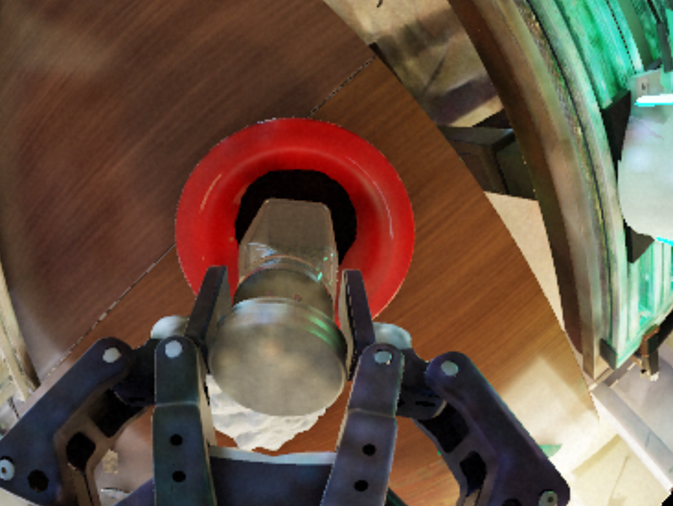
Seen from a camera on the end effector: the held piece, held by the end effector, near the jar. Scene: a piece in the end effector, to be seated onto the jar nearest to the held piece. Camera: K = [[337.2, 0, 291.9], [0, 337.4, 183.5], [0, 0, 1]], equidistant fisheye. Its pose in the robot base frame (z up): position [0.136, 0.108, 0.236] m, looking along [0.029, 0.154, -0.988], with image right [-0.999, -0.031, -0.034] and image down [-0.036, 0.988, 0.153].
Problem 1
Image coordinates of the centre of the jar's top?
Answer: [283, 317]
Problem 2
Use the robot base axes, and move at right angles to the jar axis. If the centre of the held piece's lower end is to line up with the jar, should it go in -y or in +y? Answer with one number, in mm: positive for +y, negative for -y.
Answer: 0
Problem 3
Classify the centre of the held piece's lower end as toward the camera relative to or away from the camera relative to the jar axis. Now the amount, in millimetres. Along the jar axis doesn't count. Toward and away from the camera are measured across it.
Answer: 0 mm
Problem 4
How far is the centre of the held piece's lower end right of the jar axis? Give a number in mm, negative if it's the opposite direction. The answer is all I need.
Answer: 1
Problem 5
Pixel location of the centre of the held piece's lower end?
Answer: [280, 351]
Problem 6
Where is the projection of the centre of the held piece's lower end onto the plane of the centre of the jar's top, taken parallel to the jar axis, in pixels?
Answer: [284, 318]
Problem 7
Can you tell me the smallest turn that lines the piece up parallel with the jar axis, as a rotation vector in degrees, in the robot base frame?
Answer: [6, 0, 0]
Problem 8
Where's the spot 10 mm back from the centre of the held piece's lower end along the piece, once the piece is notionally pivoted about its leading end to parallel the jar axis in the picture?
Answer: [278, 370]
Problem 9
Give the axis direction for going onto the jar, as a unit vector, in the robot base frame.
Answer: [0.00, 0.00, -1.00]
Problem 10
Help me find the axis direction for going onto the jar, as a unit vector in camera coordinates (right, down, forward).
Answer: [0.03, -0.15, 0.99]
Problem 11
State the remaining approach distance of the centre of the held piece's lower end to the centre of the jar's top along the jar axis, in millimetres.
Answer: 23 mm
